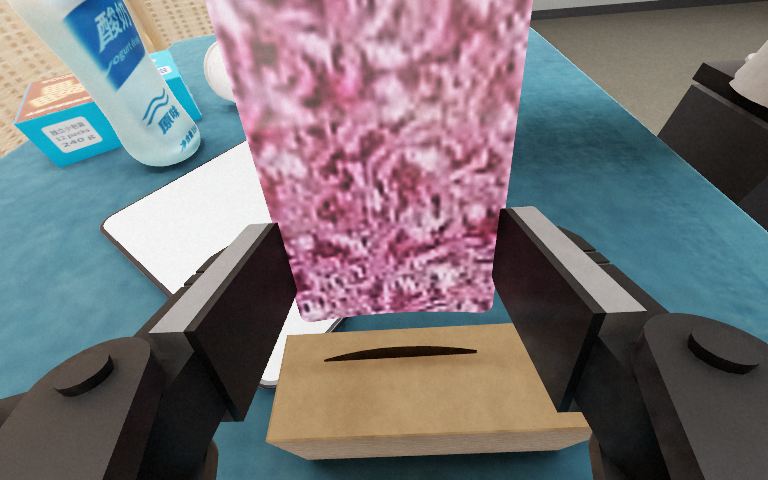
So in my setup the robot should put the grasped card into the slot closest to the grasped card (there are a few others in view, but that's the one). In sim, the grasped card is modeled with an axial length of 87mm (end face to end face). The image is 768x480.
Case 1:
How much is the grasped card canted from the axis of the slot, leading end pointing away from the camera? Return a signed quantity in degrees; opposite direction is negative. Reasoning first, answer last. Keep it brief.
Leading end at (395, 315)
50 mm back along its center line: (382, 143)
If it were straight, that would be at (385, 177)
The difference has a component of 45.9 px further from the camera
At about 2.94 px/mm, that's 45.9 / 2.94 = 15.6 mm
Its top leans asin(15.6 / 50) = 18° that way, so its leading end points nearer to the camera
Answer: -18
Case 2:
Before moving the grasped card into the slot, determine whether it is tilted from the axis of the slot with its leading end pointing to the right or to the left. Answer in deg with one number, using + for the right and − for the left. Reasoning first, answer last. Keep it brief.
Leading end at (395, 315)
50 mm back along its center line: (382, 143)
If it were straight, that would be at (385, 177)
The difference has a component of 1.0 px to the left
At about 5.2 px/mm, that's 1.0 / 5.2 = 0.2 mm
Its top leans asin(0.2 / 50) = 0° that way
Answer: 0
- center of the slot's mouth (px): (399, 352)
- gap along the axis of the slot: 29.5 mm
